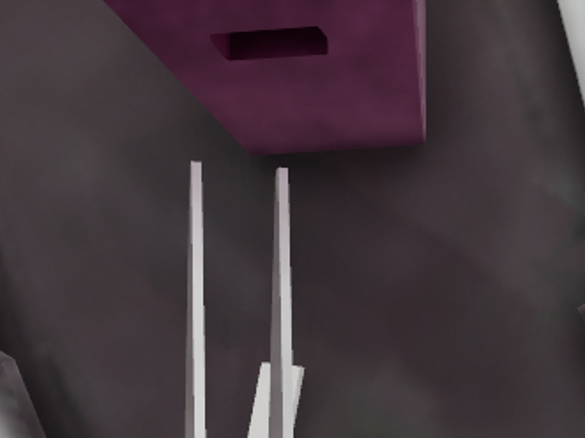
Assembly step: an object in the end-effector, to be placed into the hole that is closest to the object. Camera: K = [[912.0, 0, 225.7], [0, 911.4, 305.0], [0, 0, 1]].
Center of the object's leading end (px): (239, 166)
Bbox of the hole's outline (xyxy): [205, 25, 332, 61]
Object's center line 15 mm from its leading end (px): (238, 330)
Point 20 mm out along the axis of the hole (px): (270, 268)
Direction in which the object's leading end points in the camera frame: [0.00, -0.99, 0.16]
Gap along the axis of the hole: 10.6 mm
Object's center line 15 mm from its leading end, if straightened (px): (237, 331)
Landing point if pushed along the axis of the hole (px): (239, 51)
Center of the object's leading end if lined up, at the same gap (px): (270, 162)
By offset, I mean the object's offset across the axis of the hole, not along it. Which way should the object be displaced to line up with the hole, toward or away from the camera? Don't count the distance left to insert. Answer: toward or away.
toward
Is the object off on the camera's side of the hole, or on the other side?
the other side
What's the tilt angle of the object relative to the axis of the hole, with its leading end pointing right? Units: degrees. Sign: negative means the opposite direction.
0
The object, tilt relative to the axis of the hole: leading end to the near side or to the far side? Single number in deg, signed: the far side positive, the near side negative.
+6
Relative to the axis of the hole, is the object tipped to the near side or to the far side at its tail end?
Near side
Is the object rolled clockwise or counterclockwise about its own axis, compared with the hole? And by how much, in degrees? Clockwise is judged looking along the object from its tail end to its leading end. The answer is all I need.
25 degrees clockwise
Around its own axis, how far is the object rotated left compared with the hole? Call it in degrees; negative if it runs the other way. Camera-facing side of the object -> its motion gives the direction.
-25
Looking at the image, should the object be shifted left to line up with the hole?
No
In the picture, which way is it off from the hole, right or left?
left
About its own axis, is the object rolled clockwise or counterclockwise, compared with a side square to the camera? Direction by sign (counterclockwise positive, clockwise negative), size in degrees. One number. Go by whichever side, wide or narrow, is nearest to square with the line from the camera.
-12
